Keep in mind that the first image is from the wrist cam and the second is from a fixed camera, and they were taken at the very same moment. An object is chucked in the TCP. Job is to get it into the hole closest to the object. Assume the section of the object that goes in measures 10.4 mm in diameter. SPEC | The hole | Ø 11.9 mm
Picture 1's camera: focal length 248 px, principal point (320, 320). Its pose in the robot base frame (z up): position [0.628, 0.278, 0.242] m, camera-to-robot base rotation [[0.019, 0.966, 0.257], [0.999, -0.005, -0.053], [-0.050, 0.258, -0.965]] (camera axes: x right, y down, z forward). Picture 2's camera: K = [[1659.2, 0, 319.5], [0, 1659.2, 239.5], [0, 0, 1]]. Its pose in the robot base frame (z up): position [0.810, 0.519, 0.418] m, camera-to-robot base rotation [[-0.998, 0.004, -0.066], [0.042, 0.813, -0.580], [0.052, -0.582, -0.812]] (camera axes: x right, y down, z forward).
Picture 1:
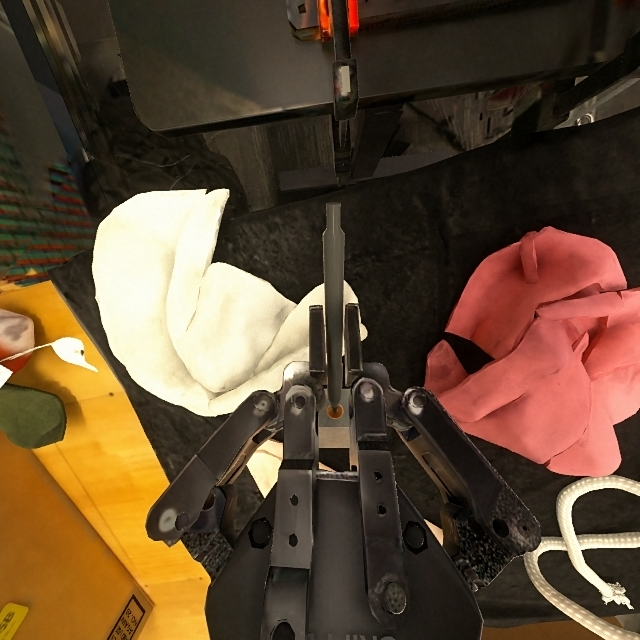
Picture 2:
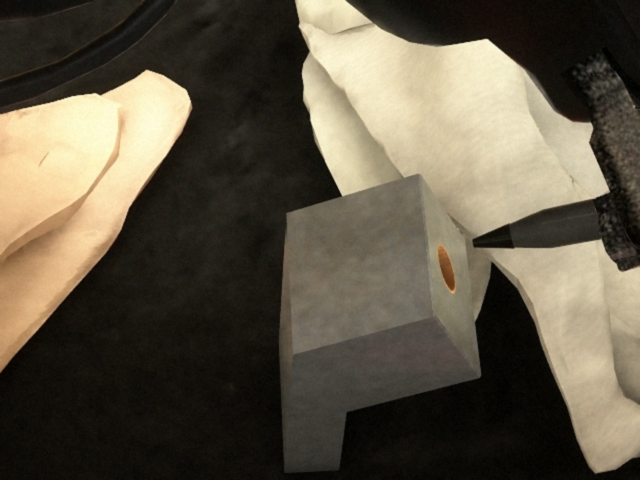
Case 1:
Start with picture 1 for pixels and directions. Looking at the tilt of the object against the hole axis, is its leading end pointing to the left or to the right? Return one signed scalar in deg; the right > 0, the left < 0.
0

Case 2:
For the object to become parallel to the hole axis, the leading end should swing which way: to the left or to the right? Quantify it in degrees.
0 deg

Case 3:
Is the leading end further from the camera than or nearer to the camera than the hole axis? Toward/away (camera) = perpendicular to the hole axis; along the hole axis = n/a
Nearer

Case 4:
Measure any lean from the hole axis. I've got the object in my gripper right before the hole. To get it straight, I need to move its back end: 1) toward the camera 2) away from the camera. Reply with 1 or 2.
1

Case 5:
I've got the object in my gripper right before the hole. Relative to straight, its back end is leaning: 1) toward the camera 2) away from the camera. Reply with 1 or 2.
2

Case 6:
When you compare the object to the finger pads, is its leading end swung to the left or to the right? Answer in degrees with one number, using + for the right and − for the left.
0
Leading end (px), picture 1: (334, 412)
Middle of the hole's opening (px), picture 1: (335, 410)
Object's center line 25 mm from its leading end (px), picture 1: (334, 390)
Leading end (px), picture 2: (473, 243)
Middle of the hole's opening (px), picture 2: (446, 268)
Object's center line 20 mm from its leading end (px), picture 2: (551, 227)
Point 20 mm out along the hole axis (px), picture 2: (520, 247)
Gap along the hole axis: 9.7 mm
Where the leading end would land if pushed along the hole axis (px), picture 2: (437, 253)
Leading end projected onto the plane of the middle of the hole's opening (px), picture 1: (334, 419)

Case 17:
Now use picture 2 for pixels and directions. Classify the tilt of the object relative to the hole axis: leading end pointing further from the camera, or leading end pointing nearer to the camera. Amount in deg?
7 deg nearer

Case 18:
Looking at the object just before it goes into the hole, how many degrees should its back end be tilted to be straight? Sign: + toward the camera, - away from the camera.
+7°
